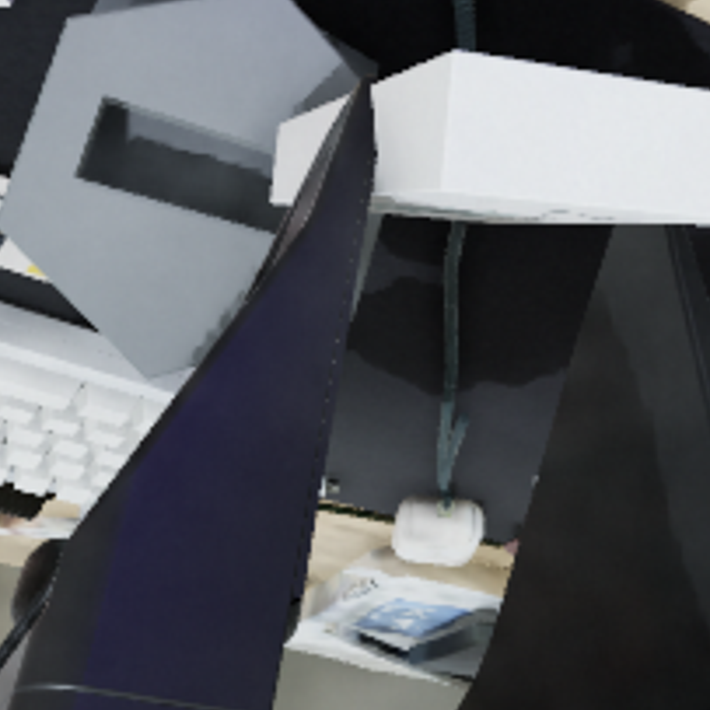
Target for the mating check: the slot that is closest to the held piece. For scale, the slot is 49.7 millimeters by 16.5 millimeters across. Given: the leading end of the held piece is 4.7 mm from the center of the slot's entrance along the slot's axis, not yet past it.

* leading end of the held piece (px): (392, 175)
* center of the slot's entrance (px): (214, 173)
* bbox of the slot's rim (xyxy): [74, 94, 344, 248]
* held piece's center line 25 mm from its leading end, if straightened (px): (428, 173)
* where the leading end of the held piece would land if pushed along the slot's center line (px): (386, 176)

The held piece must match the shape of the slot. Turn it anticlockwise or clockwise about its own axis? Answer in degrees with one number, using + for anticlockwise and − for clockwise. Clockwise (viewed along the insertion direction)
-11

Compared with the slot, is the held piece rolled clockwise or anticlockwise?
anticlockwise

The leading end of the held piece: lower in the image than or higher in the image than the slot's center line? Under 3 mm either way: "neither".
neither

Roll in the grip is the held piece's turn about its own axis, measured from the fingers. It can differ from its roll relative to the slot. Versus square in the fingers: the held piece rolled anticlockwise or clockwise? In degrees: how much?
12° anticlockwise

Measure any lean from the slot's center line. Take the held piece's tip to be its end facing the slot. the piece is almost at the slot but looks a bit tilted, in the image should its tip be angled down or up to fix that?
its tip should be angled up.

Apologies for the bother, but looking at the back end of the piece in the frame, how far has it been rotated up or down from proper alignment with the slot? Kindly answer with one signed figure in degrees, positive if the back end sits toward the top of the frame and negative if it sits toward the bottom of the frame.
+2°

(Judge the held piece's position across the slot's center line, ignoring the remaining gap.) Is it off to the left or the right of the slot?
right

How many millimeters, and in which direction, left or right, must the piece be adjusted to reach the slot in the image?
35.0 mm, left

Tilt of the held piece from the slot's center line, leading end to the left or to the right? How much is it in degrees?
4° left
